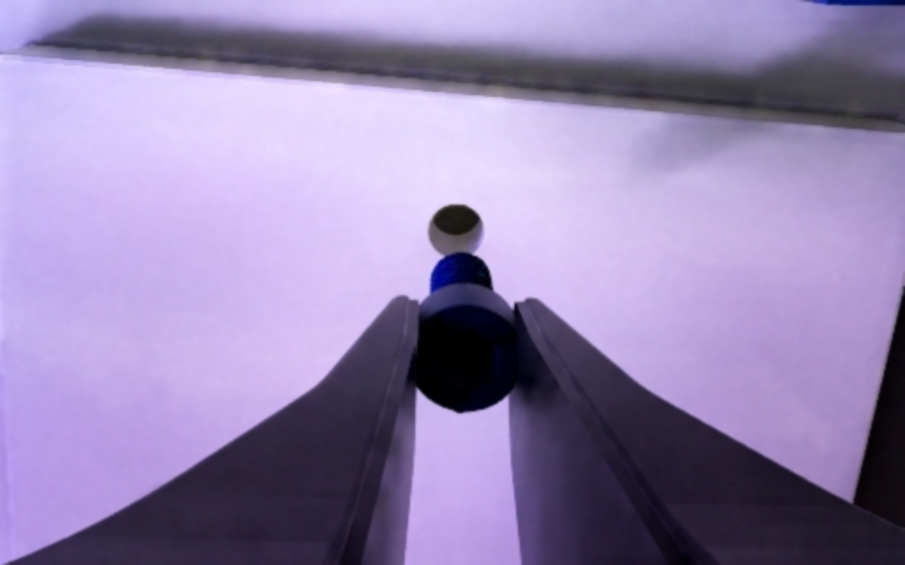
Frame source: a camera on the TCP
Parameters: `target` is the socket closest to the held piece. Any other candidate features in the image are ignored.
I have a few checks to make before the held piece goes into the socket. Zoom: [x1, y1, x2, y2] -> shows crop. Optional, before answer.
[330, 170, 590, 430]
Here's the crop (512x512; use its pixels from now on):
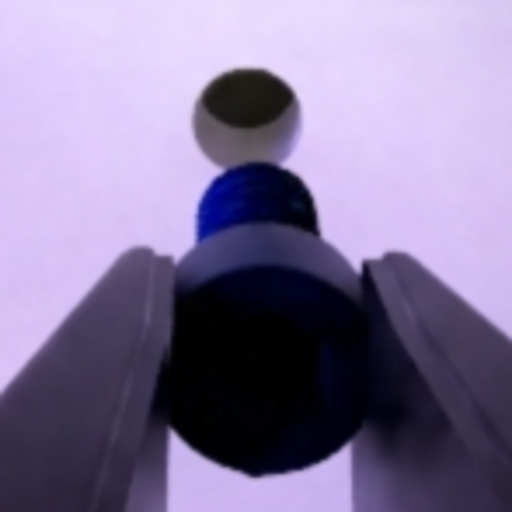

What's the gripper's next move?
Move the held piece 0.002 m away from the viewer. Then push it straight in.
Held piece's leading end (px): [257, 216]
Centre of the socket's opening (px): [248, 121]
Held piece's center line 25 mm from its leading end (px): [261, 354]
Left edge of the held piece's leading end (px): [196, 219]
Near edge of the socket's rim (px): [245, 68]
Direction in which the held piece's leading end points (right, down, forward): [0.00, -0.32, 0.95]
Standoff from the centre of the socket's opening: 0.030 m
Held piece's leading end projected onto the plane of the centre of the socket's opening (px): [250, 102]
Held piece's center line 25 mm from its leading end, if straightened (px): [265, 352]
